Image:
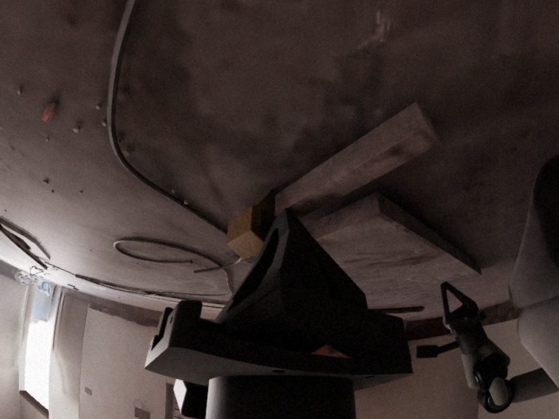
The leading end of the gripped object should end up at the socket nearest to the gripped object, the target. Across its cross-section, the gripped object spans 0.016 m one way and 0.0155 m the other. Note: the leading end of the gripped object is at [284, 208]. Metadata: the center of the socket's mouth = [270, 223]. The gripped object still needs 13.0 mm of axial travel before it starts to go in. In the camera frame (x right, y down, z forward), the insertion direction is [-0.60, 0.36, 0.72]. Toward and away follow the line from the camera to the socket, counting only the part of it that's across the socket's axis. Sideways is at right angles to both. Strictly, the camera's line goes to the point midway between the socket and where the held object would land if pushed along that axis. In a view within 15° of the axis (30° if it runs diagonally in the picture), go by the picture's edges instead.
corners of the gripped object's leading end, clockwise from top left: [275, 195], [293, 202], [293, 222], [274, 215]
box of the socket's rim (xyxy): [260, 209, 280, 237]
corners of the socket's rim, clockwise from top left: [261, 209], [280, 216], [280, 237], [260, 231]
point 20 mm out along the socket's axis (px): [288, 213]
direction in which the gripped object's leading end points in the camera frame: [-0.60, 0.36, 0.71]
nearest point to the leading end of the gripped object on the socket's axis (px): [282, 217]
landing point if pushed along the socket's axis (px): [273, 215]

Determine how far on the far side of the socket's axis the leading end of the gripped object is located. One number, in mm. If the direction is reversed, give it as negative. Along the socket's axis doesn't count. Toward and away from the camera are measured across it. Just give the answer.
6

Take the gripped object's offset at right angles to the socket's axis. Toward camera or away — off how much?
6 mm away from the camera.

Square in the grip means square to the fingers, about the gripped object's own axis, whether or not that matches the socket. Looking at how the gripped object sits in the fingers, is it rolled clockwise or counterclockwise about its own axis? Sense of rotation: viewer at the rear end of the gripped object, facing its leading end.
counterclockwise

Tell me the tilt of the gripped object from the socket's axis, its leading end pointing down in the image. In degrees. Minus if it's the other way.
0

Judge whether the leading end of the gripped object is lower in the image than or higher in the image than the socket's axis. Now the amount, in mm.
4 mm higher

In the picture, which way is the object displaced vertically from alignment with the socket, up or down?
Up

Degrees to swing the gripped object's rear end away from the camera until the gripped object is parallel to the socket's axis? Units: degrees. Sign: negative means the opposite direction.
0
